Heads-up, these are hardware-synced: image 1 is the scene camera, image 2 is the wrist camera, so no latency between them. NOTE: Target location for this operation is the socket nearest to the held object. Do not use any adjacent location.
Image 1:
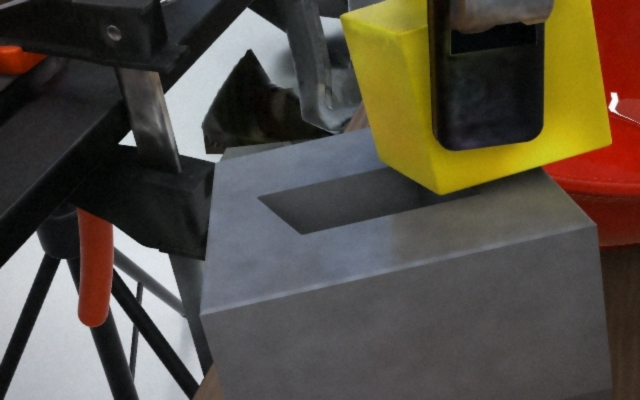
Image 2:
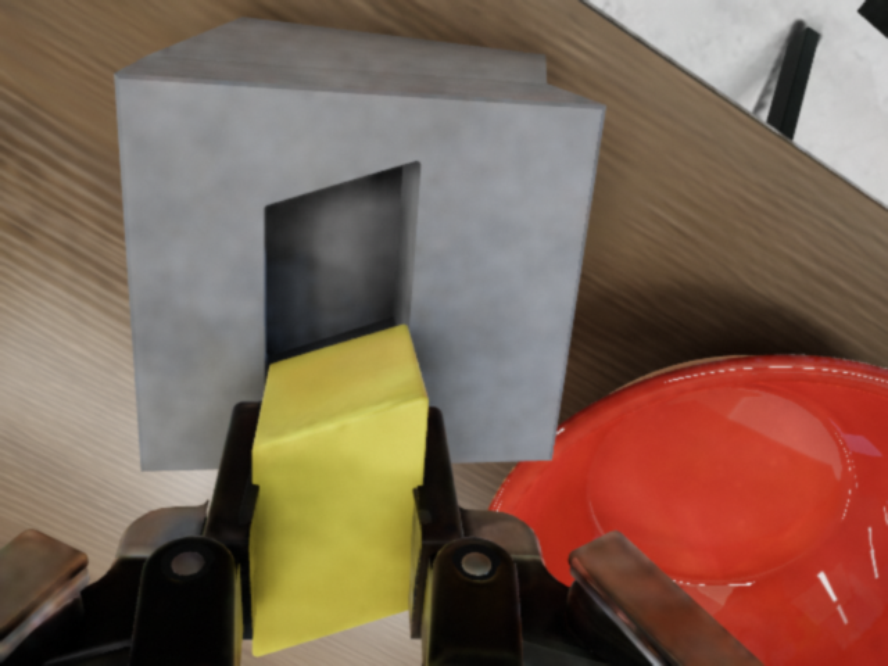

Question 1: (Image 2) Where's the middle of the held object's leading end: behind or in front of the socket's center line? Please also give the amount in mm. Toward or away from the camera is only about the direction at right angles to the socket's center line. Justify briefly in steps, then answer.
Image 2: leading end at (336, 433), socket at (339, 286)
Image 1: leading end at (489, 153), socket at (361, 195)
Let g be the gap along the axis, d the offset away from image 2's camera, and s the offset to the right in image 2
s ≈ -5.2 mm
In image 2 it looks 29.3 mm out along the axis: 0.34 g + 0.94 d + 0.04 s = 29.3
In image 1 it looks 3.5 mm out along the axis: 0.92 g + 0.08 d + 0.37 s = 3.5
Solving: g = 3.3 mm, d = 30.2 mm
Answer: behind, 30.2 mm
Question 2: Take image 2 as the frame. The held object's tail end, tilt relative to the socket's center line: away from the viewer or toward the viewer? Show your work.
If it were straight, the held object would be seen about 30° from end-on
It's seen about 25° from end-on
Its tail end leans 30 - 25 = 5° toward the viewer, so its leading end points away from the viewer
Answer: toward
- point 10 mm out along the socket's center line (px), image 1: (353, 155)
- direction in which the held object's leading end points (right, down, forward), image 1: [0.27, 0.85, 0.45]
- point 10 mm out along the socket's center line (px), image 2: (343, 304)
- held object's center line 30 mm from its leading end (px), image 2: (334, 510)
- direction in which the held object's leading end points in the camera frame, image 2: [-0.11, -0.32, 0.94]
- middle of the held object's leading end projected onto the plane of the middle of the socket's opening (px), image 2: (335, 426)
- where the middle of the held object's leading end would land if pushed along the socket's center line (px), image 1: (490, 165)
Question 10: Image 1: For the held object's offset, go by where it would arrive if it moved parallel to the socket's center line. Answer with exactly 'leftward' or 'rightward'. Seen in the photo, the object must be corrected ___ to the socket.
leftward
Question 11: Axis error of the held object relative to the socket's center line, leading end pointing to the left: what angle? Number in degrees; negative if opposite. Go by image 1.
-4
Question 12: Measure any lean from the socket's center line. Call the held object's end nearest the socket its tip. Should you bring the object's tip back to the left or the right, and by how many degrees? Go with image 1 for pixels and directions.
The left, 4°
